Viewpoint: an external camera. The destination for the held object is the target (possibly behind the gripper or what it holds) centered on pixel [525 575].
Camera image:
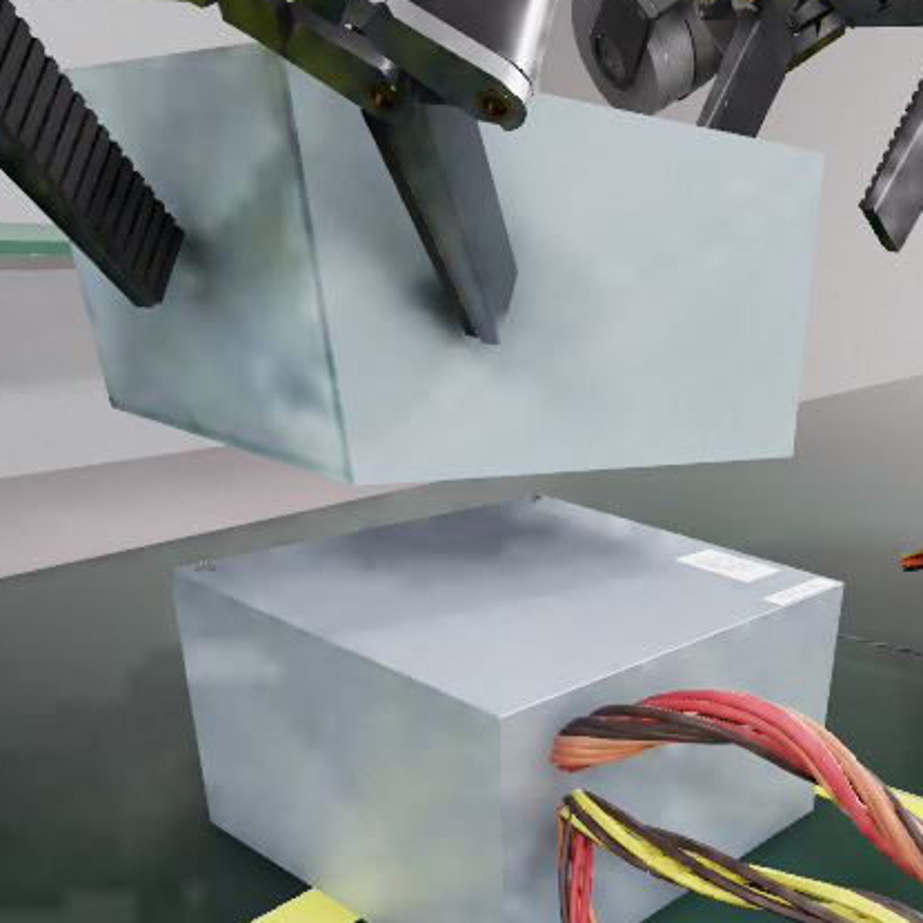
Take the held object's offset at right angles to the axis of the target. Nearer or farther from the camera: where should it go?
nearer
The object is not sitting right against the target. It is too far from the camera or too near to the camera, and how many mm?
Too far from the camera, by 33 mm.
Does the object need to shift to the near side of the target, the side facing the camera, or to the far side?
near
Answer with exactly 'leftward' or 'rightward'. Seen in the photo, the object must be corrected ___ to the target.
rightward
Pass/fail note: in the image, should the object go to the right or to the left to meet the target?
To the right
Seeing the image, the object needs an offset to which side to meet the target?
The right
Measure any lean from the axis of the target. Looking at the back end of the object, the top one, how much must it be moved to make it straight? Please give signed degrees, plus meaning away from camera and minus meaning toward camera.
-3.8°
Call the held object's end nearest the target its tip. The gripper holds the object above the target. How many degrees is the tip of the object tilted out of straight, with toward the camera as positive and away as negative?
+3.8°
